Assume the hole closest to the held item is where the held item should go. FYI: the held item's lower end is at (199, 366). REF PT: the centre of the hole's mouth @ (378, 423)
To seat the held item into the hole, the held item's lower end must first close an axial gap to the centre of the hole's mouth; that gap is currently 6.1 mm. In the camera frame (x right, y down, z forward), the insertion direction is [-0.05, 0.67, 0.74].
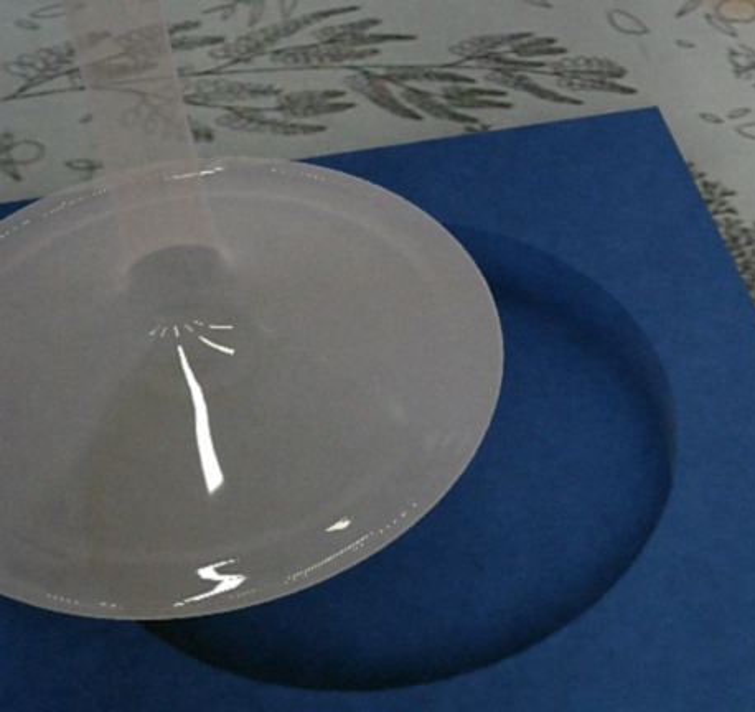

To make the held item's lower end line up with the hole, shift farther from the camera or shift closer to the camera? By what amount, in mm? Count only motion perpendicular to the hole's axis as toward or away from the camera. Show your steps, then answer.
Lower end at (199, 366), hole at (378, 423)
Gap along the axis ≈ 6.1 mm
Pushed straight in, it lands at (208, 400)
Its miss has a component of 52.7 px farther from the camera
Scale that way ≈ 6.4 px/mm
Offset = 52.7 / 6.4 = 8.2 mm
So: 8.2 mm closer

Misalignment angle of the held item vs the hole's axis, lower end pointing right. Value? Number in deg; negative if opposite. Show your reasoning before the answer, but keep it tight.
Lower end at (199, 366)
30 mm back along its center line: (150, 164)
If it were straight, that would be at (149, 166)
The difference has a component of 1.2 px right
At about 10.41 px/mm, that's 1.2 / 10.41 = 0.1 mm
Its rear end leans asin(0.1 / 30) = 0° that way
So: 0

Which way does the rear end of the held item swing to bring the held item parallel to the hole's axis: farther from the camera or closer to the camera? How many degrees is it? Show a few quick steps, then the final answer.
If it were straight, the held item would be seen about 43° from end-on
It's seen about 44° from end-on
Its rear end leans 44 - 43 = 1° farther from the camera, so its lower end points closer to the camera
So: 1° closer
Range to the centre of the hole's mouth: 17.6 cm
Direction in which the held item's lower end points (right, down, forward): [-0.05, 0.68, 0.73]
